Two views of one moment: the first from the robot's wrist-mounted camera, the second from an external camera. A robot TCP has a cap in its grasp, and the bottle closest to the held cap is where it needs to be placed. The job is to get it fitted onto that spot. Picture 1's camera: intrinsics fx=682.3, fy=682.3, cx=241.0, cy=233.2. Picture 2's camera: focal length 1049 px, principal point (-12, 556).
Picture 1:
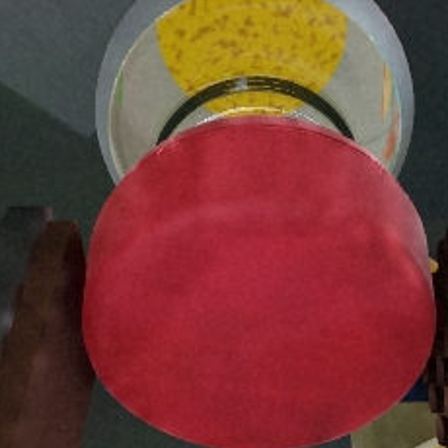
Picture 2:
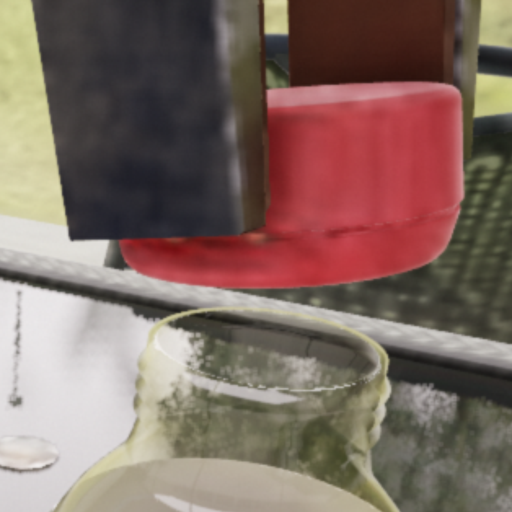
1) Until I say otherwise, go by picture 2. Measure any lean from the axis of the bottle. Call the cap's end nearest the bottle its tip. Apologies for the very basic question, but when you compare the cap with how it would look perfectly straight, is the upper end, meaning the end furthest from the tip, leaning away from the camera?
Yes
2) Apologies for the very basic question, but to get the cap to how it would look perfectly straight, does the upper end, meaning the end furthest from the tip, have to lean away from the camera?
No
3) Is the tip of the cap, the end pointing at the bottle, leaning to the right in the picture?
Yes
